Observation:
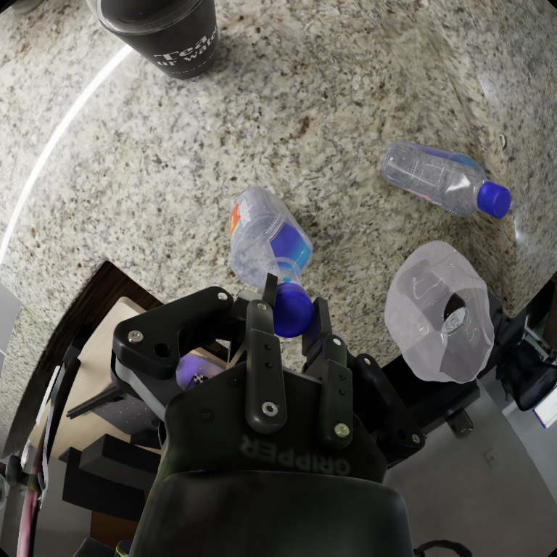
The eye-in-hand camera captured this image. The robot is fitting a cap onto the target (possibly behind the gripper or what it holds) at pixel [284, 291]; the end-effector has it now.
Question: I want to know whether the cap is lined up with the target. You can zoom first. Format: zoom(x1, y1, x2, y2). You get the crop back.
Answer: zoom(240, 250, 340, 350)
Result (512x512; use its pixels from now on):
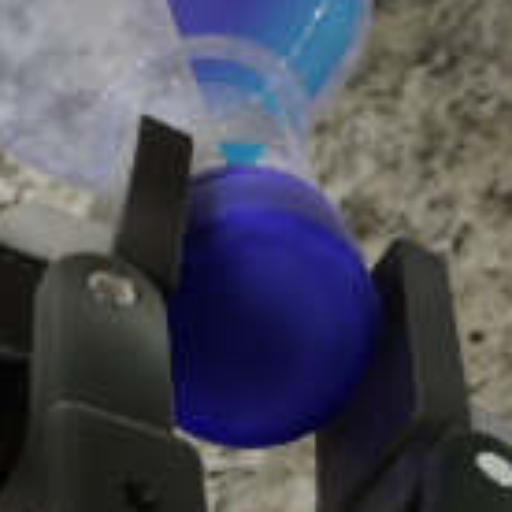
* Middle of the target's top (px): (226, 211)
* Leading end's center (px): (239, 278)
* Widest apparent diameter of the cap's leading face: 239 px
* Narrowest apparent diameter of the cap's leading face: 222 px
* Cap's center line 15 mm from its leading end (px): (250, 320)
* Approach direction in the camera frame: [-0.17, -0.52, 0.84]
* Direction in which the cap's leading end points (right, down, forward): [-0.06, -0.24, 0.97]
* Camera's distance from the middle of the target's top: 18.3 cm
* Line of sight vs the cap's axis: 20°
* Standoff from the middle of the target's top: 10.6 mm
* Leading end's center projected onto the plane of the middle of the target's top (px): (224, 231)
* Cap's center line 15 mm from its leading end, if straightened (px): (263, 353)

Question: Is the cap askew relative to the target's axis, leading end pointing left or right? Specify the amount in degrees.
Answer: 1° right

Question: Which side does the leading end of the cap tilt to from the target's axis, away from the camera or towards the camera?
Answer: Away

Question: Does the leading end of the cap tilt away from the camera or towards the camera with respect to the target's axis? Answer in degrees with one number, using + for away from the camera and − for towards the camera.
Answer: +19

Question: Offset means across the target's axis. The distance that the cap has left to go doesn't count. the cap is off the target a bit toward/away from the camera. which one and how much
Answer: away, 3.1 mm

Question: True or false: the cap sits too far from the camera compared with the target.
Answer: True
